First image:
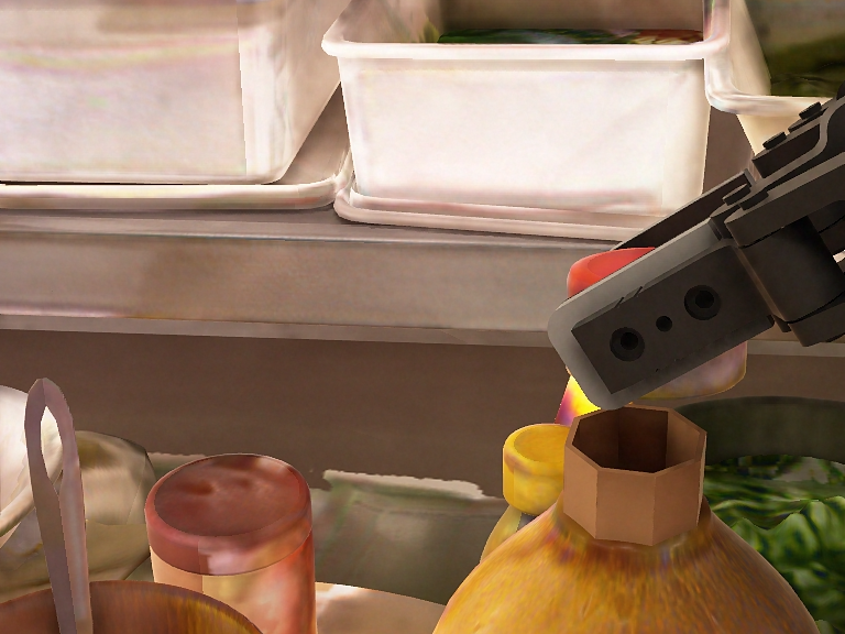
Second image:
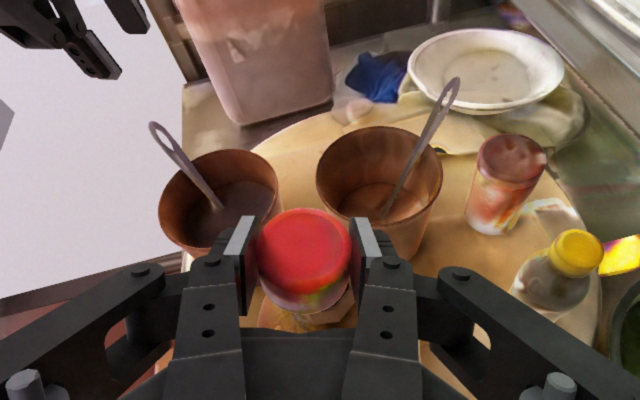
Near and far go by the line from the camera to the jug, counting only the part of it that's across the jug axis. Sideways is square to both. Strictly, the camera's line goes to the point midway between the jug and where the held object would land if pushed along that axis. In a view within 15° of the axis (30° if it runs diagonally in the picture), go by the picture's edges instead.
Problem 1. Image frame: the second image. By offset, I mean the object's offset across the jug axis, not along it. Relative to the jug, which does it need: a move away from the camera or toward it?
away

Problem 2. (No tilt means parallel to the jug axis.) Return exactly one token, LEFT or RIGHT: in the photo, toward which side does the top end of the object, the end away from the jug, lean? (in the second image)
RIGHT

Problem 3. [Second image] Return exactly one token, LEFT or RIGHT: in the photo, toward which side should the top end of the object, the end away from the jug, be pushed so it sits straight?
LEFT

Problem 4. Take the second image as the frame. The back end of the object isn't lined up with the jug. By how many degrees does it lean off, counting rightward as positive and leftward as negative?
+10.2°

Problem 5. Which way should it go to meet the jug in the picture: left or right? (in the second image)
Right

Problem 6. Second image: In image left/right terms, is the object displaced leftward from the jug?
Yes

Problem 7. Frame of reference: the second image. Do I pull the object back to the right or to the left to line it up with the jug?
right
